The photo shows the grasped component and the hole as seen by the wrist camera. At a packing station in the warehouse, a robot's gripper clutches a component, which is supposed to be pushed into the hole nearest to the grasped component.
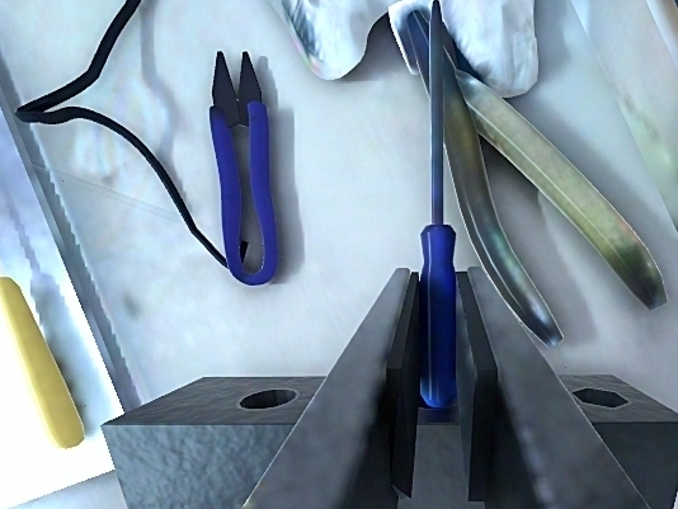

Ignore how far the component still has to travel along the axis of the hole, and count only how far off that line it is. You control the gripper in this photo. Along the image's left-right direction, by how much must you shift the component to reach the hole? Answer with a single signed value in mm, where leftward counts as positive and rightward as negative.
+2 mm
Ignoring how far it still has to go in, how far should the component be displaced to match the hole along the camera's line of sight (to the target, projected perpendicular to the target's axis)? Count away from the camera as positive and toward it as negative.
+5 mm
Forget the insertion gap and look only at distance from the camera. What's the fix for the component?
Move it away from the camera.
